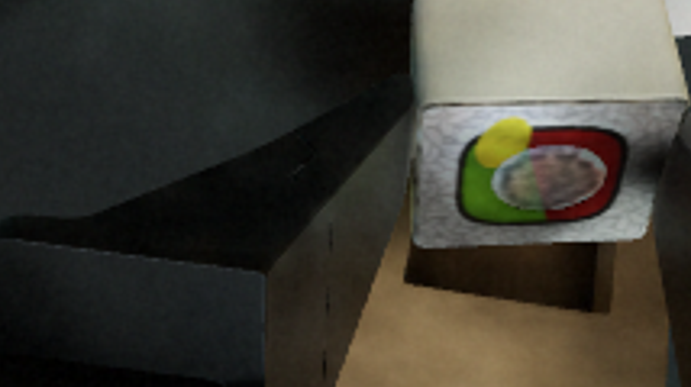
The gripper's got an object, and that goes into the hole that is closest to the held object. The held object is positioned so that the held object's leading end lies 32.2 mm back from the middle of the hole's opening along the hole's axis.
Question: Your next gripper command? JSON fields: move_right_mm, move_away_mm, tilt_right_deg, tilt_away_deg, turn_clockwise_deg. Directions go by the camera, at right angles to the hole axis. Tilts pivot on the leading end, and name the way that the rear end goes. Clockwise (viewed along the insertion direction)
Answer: {"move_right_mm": 1.7, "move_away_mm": 2.6, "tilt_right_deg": 6, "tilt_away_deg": -12, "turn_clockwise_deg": 11}
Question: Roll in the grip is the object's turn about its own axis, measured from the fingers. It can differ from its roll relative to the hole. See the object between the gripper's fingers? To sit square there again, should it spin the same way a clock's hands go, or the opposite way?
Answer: It should spin the same way as a clock's hands, by 10°.
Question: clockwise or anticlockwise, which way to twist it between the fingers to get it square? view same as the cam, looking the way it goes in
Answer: clockwise
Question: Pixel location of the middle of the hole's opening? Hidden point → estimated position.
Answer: (514, 239)
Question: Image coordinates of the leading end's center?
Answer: (522, 187)
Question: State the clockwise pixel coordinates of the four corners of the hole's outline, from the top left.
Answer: (422, 166), (619, 197), (610, 316), (402, 284)
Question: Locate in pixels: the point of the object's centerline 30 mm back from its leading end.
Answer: (540, 71)
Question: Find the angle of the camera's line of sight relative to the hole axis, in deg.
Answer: 19 degrees
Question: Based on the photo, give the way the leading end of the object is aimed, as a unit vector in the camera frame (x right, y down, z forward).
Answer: [-0.07, 0.69, 0.72]
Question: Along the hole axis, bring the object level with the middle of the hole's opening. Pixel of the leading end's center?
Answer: (501, 248)
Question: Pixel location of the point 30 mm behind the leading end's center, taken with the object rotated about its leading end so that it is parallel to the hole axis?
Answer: (548, 112)
